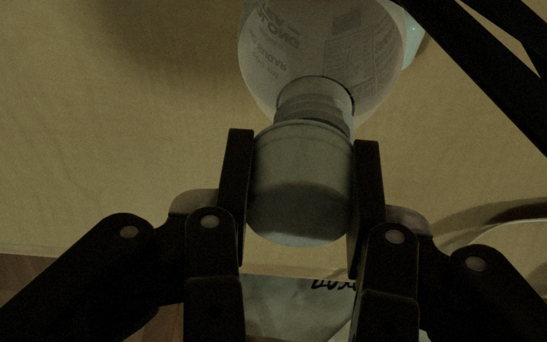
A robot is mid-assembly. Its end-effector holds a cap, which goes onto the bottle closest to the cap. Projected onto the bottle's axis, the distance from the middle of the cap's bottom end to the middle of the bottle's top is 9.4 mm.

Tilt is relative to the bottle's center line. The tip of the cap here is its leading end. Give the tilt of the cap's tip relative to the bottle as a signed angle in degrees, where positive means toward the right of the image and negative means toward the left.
-2°

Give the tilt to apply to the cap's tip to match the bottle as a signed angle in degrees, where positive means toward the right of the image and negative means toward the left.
+2°

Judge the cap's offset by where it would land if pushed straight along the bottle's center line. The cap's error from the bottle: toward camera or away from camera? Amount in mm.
Toward camera, 5 mm.

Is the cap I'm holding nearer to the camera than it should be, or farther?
It's nearer than it should be.

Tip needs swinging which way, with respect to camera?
Away from the camera.

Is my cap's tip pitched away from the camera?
No.

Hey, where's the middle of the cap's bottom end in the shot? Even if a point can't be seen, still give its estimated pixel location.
(301, 156)

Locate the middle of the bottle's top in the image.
(311, 148)

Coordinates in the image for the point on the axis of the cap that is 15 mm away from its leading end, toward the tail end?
(299, 195)

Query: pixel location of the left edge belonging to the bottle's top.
(272, 144)

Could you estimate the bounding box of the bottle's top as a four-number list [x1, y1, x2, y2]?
[272, 117, 351, 176]

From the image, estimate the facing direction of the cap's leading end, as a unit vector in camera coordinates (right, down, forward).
[0.07, -0.76, 0.64]

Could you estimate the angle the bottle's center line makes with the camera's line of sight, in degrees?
42 degrees

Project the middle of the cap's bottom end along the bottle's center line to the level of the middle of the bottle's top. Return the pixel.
(303, 135)
